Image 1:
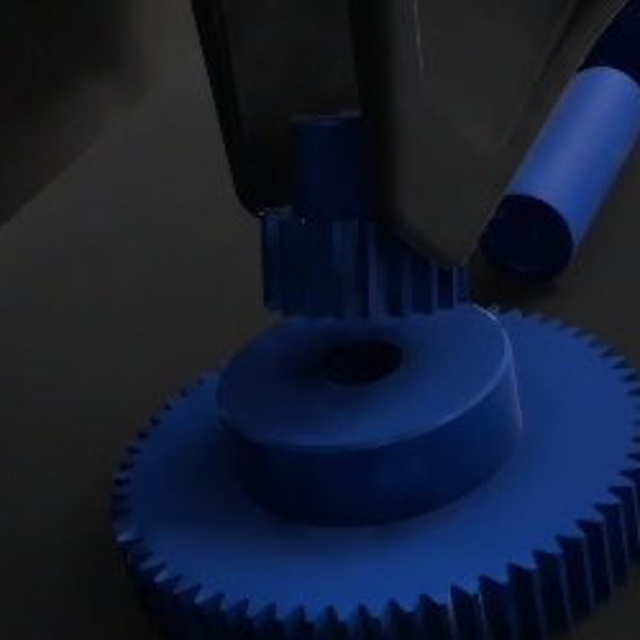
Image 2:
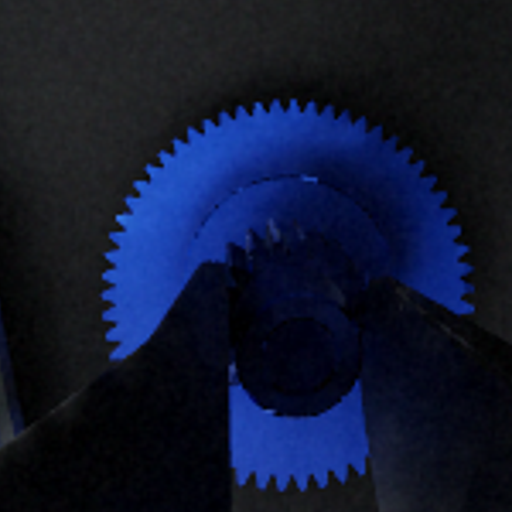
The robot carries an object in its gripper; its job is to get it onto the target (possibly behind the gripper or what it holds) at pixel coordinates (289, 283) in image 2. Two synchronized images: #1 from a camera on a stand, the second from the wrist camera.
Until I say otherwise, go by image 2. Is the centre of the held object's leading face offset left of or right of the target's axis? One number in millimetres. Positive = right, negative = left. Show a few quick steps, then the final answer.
Leading end at (282, 294), target at (289, 283)
Gap along the axis ≈ 7.4 mm
Pushed straight on, it lands at (282, 293)
Its miss has a component of 7.6 px left
Scale that way ≈ 6.42 px/mm
Offset = 7.6 / 6.42 = 1.2 mm
=> -1.2
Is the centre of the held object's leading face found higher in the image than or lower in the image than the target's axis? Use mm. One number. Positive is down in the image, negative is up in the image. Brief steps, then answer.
Leading end at (282, 294), target at (289, 283)
Gap along the axis ≈ 7.4 mm
Pushed straight on, it lands at (282, 293)
Its miss has a component of 9.8 px down in the image
Scale that way ≈ 6.74 px/mm
Offset = 9.8 / 6.74 = 1.5 mm
=> 1.5
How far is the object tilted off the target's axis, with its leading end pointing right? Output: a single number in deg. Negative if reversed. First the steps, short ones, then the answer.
Leading end at (282, 294)
20 mm back along its center line: (299, 356)
If it were straight, that would be at (285, 300)
The difference has a component of 14.8 px right
At about 8.31 px/mm, that's 14.8 / 8.31 = 1.8 mm
Its back end leans asin(1.8 / 20) = 5° that way, so its leading end points left
=> -5
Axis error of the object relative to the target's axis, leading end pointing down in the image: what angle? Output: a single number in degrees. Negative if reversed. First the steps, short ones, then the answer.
Leading end at (282, 294)
20 mm back along its center line: (299, 356)
If it were straight, that would be at (285, 300)
The difference has a component of 56.8 px down in the image
At about 8.85 px/mm, that's 56.8 / 8.85 = 6.4 mm
Its back end leans asin(6.4 / 20) = 19° that way, so its leading end points up in the image
=> -19
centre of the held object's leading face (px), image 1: (365, 301)
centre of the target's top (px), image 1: (361, 362)
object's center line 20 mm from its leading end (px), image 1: (360, 118)
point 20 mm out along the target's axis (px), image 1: (327, 201)
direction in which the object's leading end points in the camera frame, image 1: [0.03, 0.98, 0.18]
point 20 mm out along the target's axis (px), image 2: (293, 286)
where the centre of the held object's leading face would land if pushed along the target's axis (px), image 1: (377, 358)
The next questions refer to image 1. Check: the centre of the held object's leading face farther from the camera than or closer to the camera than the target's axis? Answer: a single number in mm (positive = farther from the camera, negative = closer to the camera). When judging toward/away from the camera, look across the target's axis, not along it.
0.2
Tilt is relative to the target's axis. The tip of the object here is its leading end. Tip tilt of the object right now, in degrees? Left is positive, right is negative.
+10°
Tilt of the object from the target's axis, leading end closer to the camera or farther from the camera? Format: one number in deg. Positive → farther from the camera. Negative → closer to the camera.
-17
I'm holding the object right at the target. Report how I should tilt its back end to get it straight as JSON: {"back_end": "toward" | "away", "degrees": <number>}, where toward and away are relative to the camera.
{"back_end": "toward", "degrees": 17}
